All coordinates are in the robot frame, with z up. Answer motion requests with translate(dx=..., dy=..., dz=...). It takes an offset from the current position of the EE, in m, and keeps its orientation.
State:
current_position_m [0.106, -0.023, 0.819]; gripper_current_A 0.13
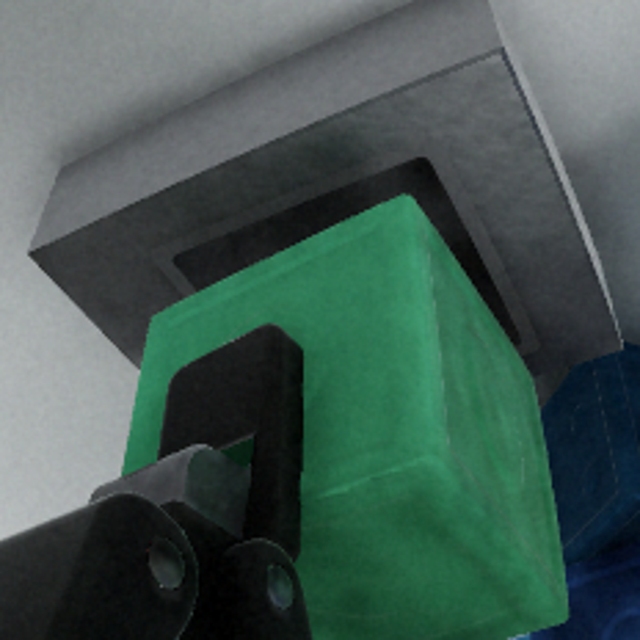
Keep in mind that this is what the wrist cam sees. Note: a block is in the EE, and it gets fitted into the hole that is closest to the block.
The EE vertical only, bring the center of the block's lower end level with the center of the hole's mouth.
translate(dx=0.000, dy=0.000, dz=-0.021)
